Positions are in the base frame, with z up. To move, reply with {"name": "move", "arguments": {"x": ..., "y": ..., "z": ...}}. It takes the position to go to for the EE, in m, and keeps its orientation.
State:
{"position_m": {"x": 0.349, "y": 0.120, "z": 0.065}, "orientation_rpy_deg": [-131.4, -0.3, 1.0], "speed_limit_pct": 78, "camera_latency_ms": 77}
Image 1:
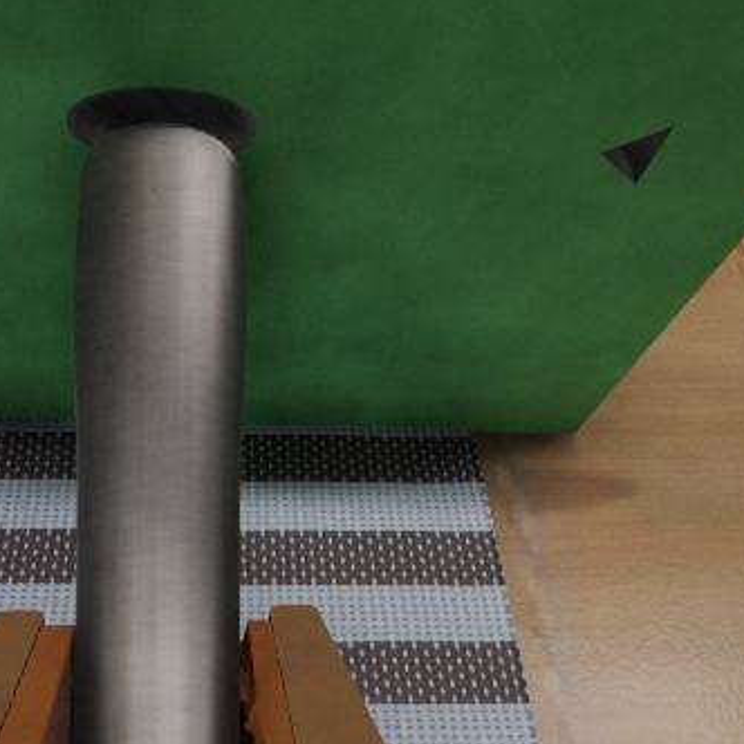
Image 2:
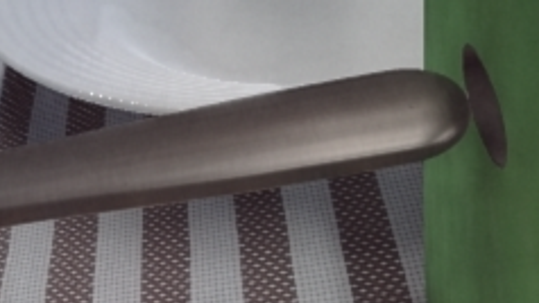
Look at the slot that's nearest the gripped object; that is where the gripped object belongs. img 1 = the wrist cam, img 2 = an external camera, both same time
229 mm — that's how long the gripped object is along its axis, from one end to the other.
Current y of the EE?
0.120 m
